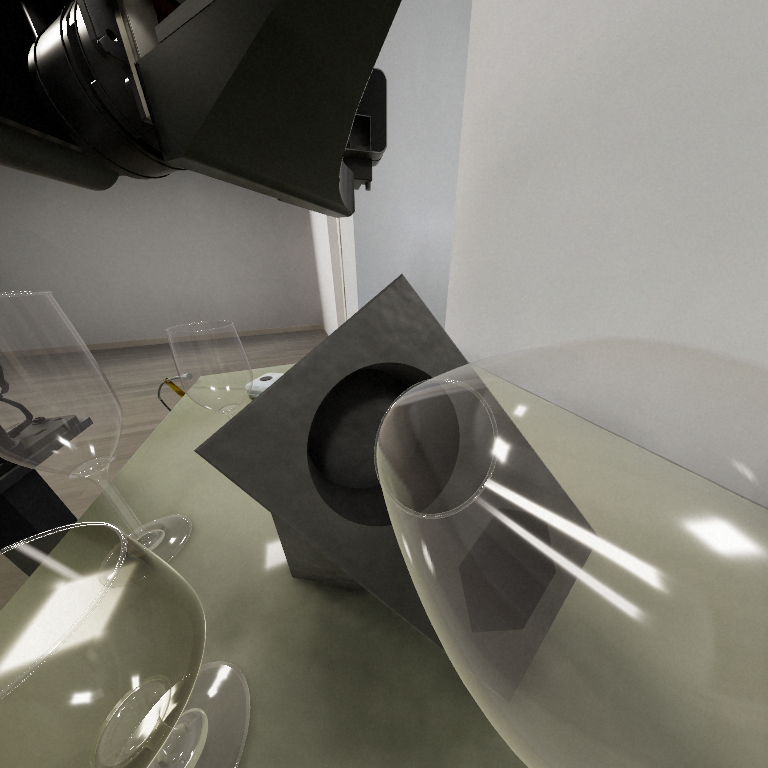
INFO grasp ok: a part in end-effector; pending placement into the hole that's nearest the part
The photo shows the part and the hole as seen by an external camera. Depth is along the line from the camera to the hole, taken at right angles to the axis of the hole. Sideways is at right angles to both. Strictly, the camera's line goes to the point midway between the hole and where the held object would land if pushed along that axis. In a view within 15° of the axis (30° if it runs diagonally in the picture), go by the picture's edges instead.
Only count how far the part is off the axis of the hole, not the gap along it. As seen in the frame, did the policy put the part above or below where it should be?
Above
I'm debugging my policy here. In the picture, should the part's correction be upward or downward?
Downward
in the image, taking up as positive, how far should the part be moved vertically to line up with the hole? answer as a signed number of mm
-6 mm
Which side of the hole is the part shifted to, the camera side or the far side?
The far side, 12 mm.
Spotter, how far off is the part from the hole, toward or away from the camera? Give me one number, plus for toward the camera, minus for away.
-12 mm
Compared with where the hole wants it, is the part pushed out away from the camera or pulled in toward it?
Pushed out
